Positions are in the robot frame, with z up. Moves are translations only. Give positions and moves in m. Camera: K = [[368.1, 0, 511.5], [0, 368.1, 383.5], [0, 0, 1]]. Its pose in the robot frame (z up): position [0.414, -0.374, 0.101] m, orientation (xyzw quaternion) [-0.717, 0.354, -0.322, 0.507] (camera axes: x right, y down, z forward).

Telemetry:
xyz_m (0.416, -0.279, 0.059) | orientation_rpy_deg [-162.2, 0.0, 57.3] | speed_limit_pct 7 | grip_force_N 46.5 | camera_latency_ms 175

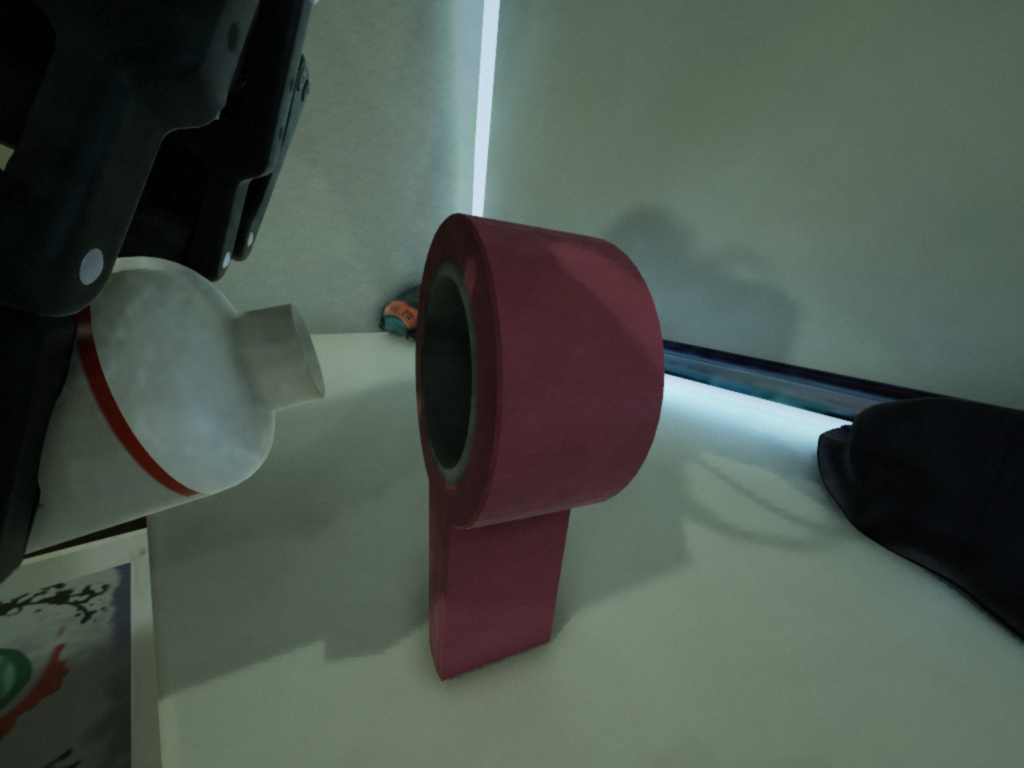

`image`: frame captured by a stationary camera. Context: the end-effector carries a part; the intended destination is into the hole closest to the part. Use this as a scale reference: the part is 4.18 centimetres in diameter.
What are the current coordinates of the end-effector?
(0.416, -0.279, 0.059)
